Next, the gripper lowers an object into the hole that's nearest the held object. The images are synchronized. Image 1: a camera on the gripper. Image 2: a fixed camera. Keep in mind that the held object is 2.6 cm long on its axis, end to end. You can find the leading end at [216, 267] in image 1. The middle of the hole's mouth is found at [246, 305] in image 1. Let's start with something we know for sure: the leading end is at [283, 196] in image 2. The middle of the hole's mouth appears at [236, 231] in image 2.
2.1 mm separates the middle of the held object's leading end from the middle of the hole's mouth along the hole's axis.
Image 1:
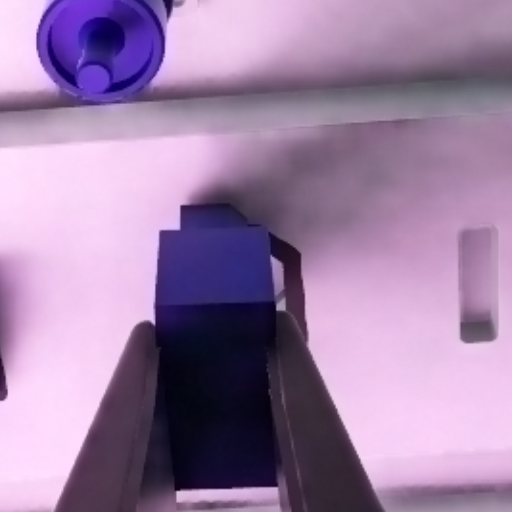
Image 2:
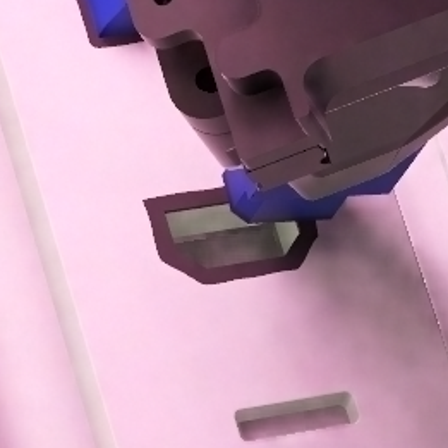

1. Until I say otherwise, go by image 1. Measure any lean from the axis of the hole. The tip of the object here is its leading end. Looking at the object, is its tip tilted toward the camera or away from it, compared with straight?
away
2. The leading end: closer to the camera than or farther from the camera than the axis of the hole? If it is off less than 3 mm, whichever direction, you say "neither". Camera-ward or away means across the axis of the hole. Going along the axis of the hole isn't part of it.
Closer
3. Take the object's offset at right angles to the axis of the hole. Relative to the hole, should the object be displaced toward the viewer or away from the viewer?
Away from the viewer
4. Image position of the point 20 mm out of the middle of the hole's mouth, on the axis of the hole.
[250, 420]
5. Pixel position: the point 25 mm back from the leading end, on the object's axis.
[218, 389]
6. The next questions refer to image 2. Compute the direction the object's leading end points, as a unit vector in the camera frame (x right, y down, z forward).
[-0.38, 0.48, 0.79]
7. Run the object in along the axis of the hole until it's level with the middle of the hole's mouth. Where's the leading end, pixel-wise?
[279, 204]
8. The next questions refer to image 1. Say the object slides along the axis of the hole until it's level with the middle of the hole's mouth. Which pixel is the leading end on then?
[216, 256]
